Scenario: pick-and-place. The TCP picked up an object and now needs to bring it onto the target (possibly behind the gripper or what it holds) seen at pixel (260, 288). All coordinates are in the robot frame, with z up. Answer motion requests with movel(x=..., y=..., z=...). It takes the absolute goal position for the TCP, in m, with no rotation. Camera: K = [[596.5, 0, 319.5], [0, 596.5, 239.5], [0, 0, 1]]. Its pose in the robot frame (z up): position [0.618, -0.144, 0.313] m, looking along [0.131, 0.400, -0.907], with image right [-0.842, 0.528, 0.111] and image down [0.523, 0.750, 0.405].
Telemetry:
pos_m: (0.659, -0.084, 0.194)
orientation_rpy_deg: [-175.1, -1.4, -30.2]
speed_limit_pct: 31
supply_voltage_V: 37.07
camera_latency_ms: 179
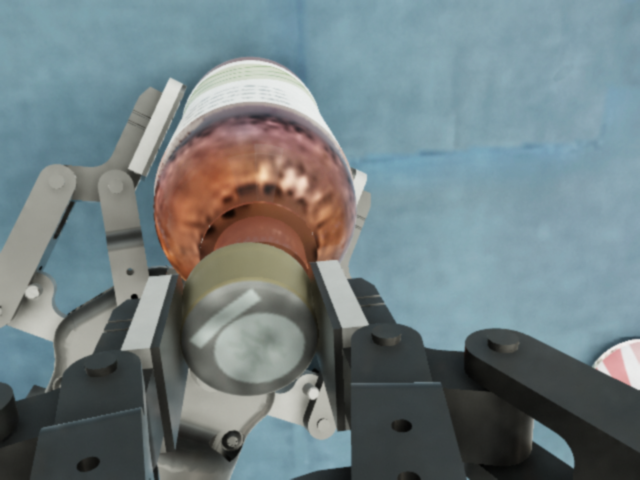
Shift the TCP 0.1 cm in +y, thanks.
movel(x=0.659, y=-0.083, z=0.194)
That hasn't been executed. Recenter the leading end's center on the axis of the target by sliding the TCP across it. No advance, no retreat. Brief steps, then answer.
Now at (0.659, -0.084, 0.194)
Move by (-0.003, 0.001, 0.000)
x: 0.659 - 0.003 = 0.656
y: -0.084 + 0.001 = -0.083
z: 0.194 + 0.000 = 0.194
So: movel(x=0.656, y=-0.083, z=0.194)
